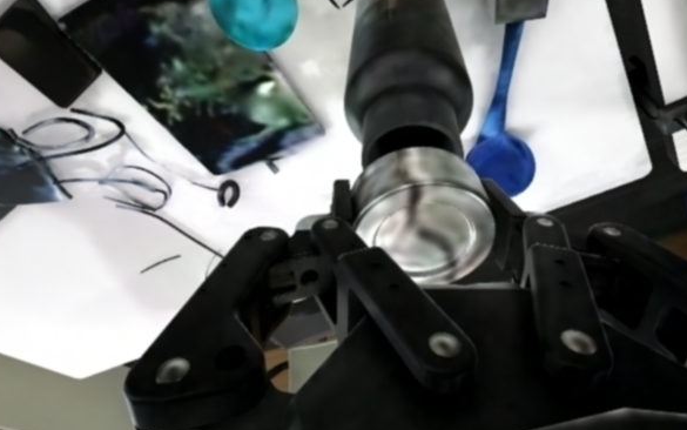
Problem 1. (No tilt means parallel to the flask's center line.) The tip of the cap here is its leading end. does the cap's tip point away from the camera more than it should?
yes
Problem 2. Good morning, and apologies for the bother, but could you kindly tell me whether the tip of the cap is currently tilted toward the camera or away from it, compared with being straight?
Away
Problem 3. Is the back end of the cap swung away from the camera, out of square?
No
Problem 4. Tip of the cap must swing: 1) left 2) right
2
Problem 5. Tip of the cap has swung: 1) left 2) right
1
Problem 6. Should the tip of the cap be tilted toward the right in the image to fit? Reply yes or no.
yes
